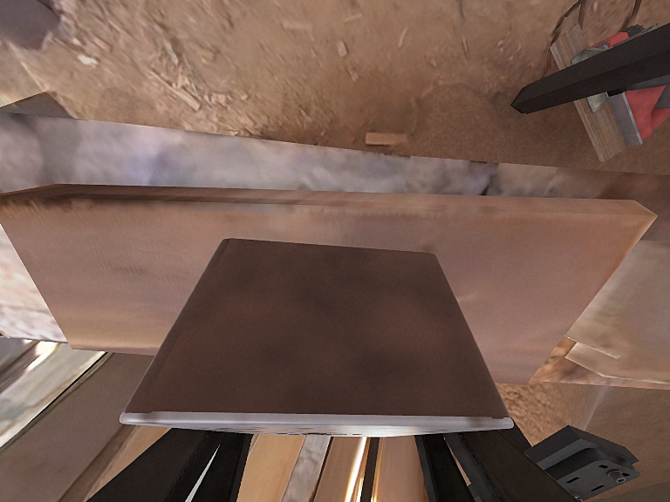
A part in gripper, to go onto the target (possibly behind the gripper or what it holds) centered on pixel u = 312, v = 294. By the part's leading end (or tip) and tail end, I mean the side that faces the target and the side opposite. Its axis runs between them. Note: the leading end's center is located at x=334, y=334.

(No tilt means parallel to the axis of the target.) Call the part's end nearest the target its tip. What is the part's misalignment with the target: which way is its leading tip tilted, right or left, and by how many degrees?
Left, 3 degrees
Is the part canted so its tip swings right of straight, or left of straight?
Left
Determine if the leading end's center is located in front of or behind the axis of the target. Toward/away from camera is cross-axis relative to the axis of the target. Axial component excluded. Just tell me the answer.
In front
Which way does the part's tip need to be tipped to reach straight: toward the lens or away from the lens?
Away from the lens, by 24°.
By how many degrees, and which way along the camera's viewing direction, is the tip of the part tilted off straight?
24° toward the camera
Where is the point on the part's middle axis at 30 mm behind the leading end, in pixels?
x=333, y=413
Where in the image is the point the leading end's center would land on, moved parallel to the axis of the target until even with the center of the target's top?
x=335, y=293
